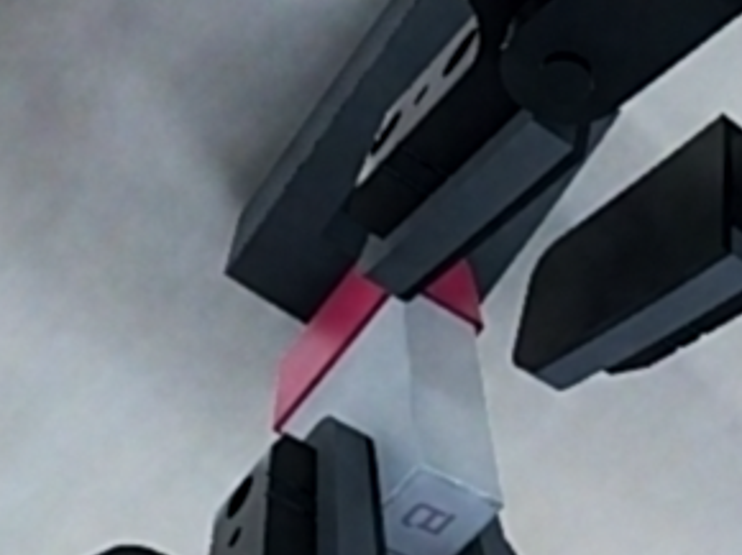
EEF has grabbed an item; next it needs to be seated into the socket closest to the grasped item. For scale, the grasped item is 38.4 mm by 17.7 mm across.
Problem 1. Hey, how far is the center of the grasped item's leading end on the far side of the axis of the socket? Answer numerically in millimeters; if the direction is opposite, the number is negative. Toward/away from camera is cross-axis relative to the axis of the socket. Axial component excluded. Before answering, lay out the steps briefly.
Leading end at (372, 316), socket at (427, 177)
Gap along the axis ≈ 5.1 mm
Pushed straight in, it lands at (370, 305)
Its miss has a component of 111.1 px to the far side
Scale that way ≈ 4.92 px/mm
Offset = 111.1 / 4.92 = 22.6 mm
So: 22.6

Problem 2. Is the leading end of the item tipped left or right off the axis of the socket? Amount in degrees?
3 degrees right

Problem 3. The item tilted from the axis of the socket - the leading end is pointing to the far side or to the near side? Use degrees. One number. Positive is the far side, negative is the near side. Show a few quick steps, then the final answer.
If it were straight, the item would be seen about 24° from end-on
It's seen about 31° from end-on
Its rear end leans 31 - 24 = 7° to the far side, so its leading end points to the near side
So: -7

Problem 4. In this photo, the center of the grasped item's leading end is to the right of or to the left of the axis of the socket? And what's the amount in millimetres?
16.4 mm left
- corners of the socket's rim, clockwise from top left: (446, 55), (537, 118), (409, 292), (318, 235)
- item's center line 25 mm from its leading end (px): (376, 391)
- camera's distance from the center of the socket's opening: 17.4 cm
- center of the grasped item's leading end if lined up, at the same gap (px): (430, 185)
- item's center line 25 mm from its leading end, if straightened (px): (380, 376)
